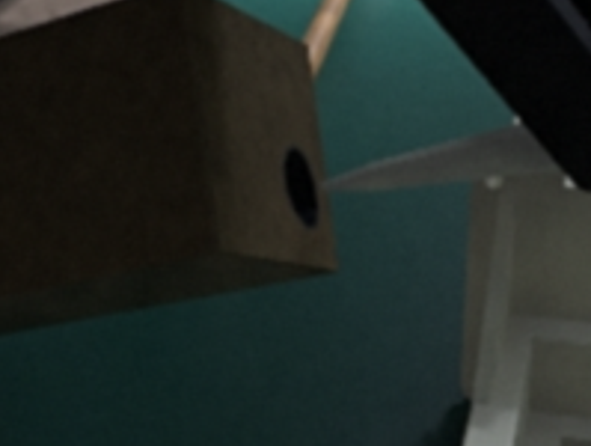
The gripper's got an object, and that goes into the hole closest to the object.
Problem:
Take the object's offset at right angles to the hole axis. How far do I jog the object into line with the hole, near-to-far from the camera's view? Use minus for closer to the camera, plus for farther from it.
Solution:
-2 mm

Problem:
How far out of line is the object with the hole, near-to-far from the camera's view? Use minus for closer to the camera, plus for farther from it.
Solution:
+2 mm

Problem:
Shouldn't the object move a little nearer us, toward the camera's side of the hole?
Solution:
Yes
